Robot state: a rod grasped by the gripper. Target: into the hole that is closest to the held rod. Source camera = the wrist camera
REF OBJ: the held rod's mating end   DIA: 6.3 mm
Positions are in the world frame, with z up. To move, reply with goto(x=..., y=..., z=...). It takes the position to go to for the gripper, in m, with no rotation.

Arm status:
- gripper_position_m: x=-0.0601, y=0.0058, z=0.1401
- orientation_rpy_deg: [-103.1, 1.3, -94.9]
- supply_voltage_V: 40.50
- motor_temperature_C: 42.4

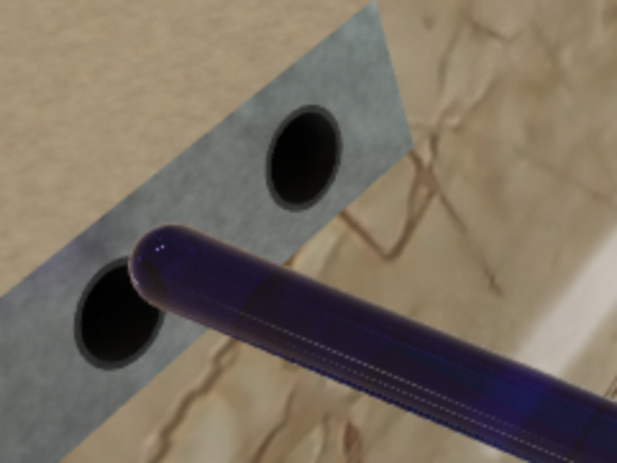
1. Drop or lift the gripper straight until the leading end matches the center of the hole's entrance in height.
goto(x=-0.0601, y=0.0058, z=0.1378)
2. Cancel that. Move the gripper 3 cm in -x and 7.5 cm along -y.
goto(x=-0.0901, y=-0.0692, z=0.1401)
